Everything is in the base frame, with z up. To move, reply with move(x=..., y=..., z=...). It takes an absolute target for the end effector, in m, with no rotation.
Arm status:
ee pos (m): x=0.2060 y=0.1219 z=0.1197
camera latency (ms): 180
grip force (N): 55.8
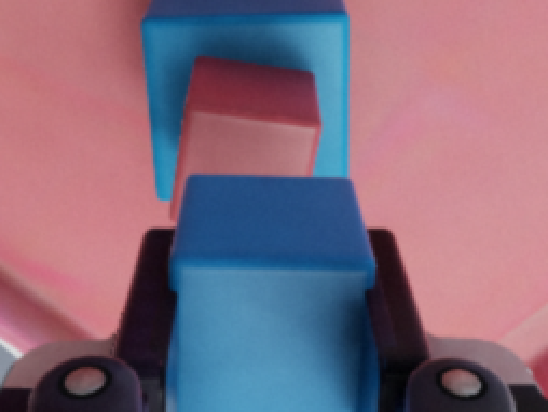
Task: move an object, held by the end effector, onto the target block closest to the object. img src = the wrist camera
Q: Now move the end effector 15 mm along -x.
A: move(x=0.1910, y=0.1219, z=0.1197)
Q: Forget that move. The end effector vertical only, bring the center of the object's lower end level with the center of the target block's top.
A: move(x=0.2060, y=0.1219, z=0.0908)
